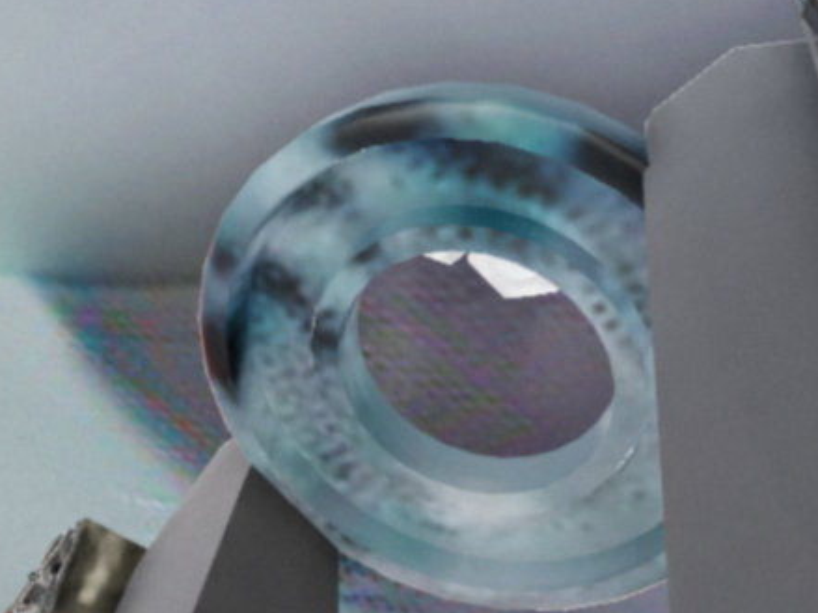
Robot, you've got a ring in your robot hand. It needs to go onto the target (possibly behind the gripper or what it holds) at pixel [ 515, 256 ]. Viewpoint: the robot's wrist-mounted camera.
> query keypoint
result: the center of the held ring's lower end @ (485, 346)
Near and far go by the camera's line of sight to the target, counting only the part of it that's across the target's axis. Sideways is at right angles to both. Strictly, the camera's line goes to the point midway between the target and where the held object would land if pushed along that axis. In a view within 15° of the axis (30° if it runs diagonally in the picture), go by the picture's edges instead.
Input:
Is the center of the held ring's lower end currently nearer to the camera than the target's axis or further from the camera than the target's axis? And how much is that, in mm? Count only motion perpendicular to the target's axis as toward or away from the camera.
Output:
2.0 mm further
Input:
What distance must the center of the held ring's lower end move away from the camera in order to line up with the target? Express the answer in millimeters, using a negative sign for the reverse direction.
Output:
-2.0
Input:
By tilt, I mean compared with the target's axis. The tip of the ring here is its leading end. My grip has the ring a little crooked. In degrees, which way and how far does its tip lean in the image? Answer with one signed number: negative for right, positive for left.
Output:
3.8°
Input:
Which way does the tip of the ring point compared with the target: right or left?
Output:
Left
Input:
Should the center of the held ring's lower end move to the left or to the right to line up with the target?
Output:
Left
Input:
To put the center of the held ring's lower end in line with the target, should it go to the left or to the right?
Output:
Left
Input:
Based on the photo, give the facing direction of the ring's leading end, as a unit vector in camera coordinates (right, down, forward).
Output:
[0.27, -0.40, 0.87]
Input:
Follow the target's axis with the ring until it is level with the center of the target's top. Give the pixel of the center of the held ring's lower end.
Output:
(522, 282)
